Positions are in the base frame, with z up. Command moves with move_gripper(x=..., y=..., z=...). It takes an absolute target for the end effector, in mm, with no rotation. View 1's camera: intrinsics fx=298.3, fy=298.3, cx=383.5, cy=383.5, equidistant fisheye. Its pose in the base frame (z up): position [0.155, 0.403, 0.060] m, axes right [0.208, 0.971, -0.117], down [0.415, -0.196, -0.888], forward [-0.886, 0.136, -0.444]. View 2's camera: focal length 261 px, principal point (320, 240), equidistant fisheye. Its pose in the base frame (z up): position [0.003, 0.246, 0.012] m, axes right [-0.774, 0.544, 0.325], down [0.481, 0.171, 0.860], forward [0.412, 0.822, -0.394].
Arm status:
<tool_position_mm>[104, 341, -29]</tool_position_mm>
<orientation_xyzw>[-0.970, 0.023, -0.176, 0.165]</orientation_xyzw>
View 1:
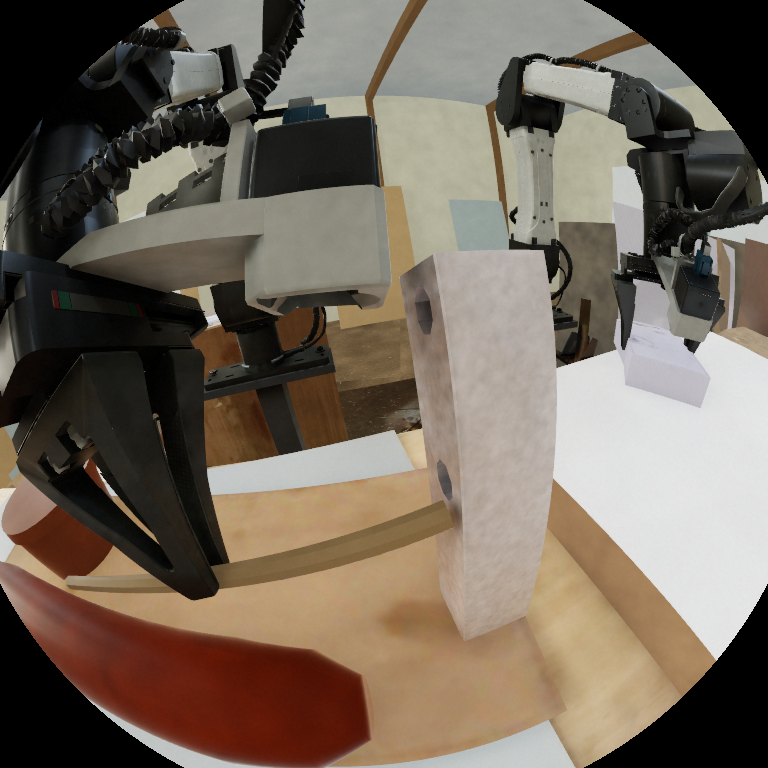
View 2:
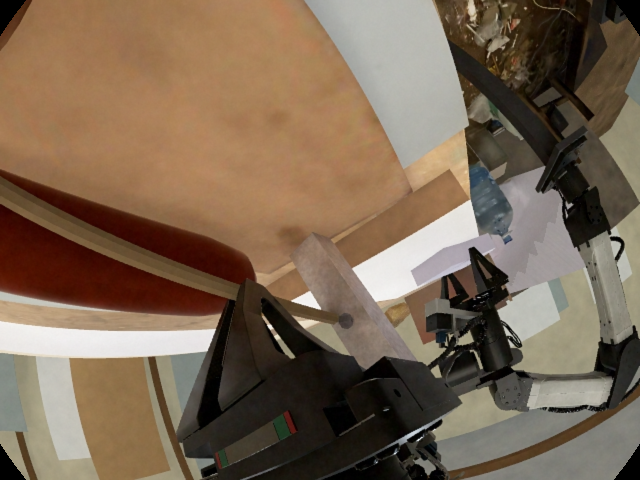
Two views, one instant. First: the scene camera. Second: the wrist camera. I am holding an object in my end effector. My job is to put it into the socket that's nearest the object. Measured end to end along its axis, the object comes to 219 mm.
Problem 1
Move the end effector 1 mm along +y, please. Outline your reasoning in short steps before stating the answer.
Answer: Now at [104, 341, -29]
Move by [0, 1, 0]
x: 104 + 0 = 104
y: 341 + 1 = 342
z: -29 + 0 = -29
=> move_gripper(x=104, y=342, z=-29)
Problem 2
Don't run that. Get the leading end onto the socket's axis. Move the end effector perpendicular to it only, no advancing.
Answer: move_gripper(x=95, y=341, z=-24)
